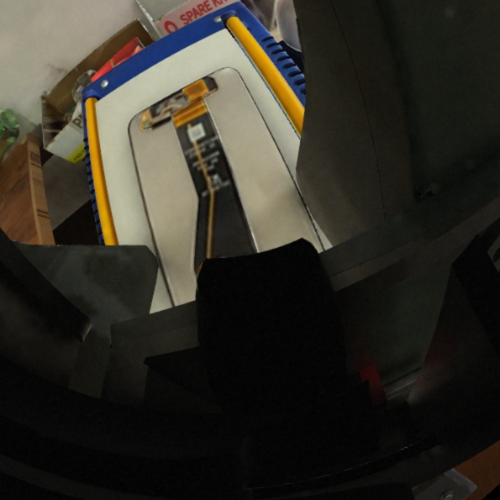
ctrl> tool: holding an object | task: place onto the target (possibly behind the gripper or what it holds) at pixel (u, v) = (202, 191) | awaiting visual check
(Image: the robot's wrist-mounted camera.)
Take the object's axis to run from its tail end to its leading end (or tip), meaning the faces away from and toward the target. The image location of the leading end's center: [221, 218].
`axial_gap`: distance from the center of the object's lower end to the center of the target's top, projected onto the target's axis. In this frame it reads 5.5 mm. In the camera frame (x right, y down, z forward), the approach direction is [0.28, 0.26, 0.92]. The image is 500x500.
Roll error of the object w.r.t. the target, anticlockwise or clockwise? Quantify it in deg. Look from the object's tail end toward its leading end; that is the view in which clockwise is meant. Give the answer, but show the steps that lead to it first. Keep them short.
Across its leading end, its midline runs from [154, 246] to [297, 186]
Matched to the target, that would run from [154, 248] to [296, 184]
So it's rolled about 1° clockwise
Answer: clockwise, 1°

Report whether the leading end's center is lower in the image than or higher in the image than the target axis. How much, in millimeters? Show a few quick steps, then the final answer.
Leading end at [221, 218], target at [202, 191]
Gap along the axis ≈ 5.5 mm
Pushed straight on, it lands at [224, 221]
Its miss has a component of 31.1 px toward the bottom of the picture
Scale that way ≈ 2.0 px/mm
Offset = 31.1 / 2.0 = 15.6 mm
Answer: lower, 15.6 mm
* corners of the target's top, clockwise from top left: [92, 100], [230, 23], [400, 345], [173, 416]
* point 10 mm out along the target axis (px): [195, 185]
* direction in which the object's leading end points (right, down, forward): [0.29, 0.26, 0.92]
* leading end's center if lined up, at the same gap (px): [198, 188]
